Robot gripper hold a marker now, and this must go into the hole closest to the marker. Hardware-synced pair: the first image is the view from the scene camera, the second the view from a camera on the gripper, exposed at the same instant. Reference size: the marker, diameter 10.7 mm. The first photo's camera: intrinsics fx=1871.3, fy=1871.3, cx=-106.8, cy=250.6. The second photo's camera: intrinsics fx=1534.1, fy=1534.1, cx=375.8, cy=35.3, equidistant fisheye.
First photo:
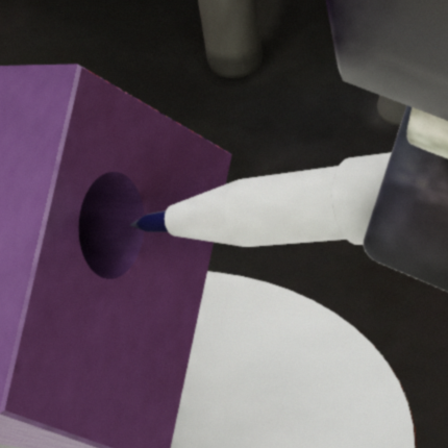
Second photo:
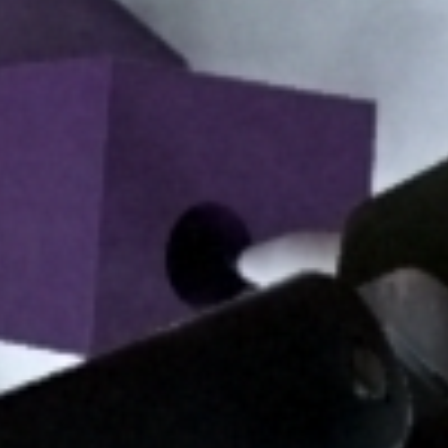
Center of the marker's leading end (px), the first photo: [129, 225]
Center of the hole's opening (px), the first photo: [112, 225]
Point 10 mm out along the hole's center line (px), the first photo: [172, 228]
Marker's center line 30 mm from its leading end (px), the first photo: [327, 203]
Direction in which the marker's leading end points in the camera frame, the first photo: [-0.73, 0.08, 0.68]
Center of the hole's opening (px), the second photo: [210, 257]
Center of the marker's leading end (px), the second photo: [224, 260]
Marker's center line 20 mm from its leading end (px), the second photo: [309, 268]
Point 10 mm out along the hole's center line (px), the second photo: [258, 260]
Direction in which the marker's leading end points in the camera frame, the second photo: [-0.59, 0.07, 0.80]
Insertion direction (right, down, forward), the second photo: [-0.69, 0.07, 0.72]
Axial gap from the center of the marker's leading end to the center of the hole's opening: 3 mm
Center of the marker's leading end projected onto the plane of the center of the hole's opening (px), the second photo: [209, 259]
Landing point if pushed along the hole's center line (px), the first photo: [111, 224]

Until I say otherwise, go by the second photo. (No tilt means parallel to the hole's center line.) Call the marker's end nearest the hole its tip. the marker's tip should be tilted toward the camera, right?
yes

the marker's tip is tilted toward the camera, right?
no

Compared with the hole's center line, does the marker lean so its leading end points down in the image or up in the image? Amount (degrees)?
Up, 1°
